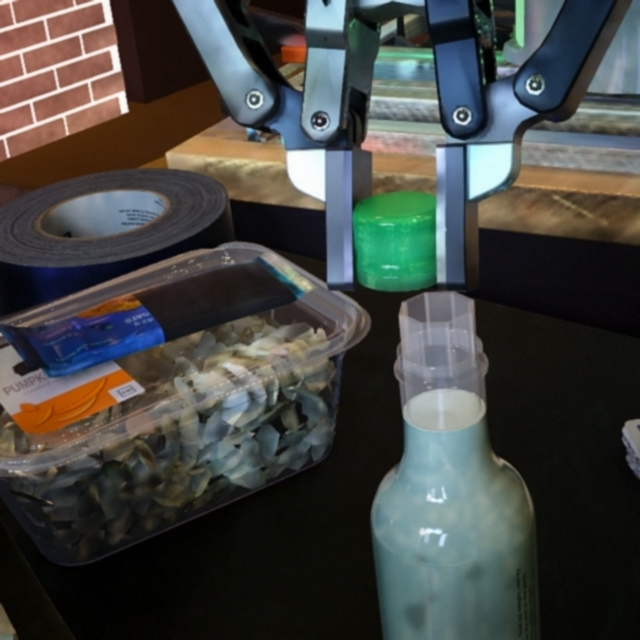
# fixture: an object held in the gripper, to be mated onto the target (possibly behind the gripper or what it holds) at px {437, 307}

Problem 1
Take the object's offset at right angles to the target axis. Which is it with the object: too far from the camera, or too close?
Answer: Too far from the camera, 5.9 mm.
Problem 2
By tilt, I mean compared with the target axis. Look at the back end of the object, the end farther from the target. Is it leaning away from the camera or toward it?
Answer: Away
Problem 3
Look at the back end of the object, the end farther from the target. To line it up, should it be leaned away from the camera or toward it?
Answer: Toward it
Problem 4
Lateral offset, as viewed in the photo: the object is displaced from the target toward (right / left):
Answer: Left
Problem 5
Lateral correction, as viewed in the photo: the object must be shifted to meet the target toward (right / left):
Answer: Right
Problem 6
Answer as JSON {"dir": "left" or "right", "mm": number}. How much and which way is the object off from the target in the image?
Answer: {"dir": "left", "mm": 8.3}
